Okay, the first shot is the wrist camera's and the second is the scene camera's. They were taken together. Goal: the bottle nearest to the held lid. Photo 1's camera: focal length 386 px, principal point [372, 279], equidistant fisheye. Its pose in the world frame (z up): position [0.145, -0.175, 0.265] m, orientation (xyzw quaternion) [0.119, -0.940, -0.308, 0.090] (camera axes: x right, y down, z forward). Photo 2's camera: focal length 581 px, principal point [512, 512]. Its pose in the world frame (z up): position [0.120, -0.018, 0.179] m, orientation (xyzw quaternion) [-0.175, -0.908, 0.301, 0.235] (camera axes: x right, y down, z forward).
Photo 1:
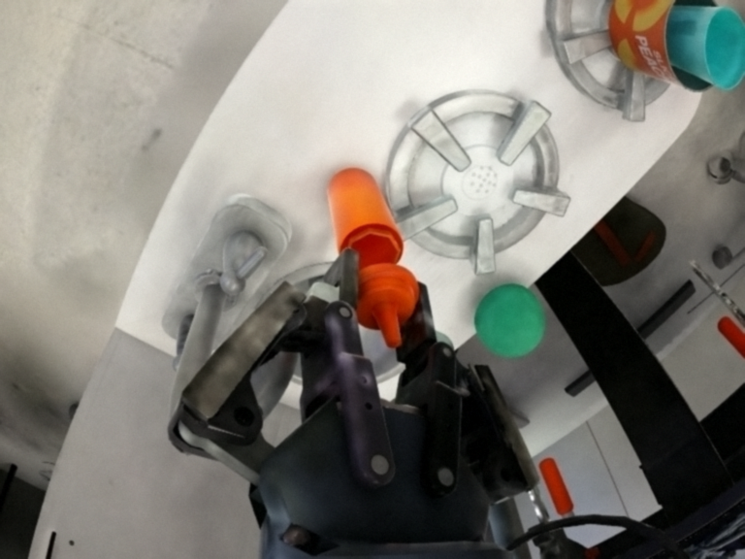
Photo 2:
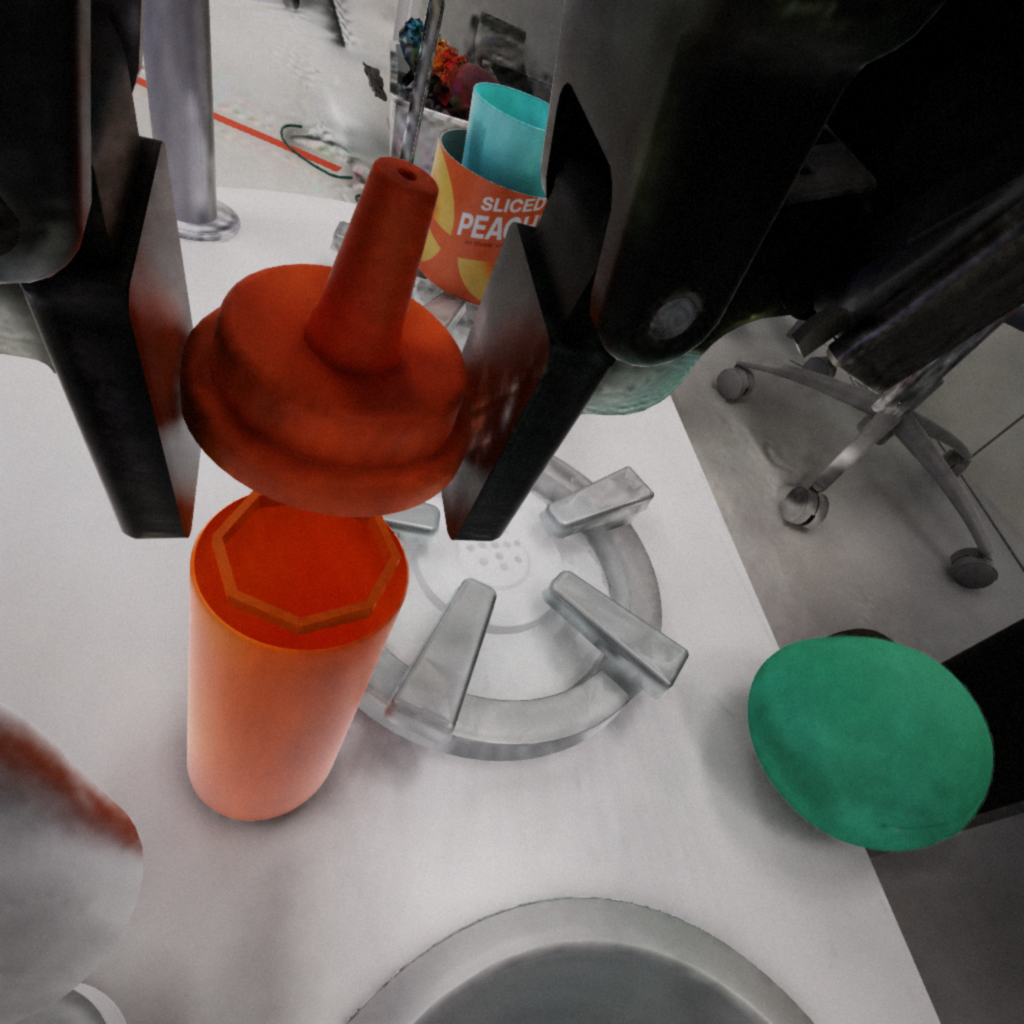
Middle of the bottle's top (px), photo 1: [373, 255]
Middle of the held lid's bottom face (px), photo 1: [380, 291]
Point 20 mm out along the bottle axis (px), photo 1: [377, 278]
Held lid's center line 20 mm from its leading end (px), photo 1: [386, 323]
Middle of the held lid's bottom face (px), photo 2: [335, 410]
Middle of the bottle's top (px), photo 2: [311, 545]
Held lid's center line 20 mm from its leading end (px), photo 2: [366, 274]
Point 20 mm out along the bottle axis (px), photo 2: [322, 462]
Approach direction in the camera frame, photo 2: [-0.32, 0.63, 0.71]
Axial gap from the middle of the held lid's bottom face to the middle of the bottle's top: 2.99 cm
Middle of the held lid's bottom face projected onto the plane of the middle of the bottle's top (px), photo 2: [316, 546]
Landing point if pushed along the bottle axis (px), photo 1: [374, 256]
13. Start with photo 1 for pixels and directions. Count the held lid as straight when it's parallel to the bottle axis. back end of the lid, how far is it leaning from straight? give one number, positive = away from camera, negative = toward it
+4°
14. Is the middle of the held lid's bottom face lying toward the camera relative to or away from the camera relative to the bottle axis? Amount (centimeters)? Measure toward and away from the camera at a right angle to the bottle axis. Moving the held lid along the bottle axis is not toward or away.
0.05 cm away
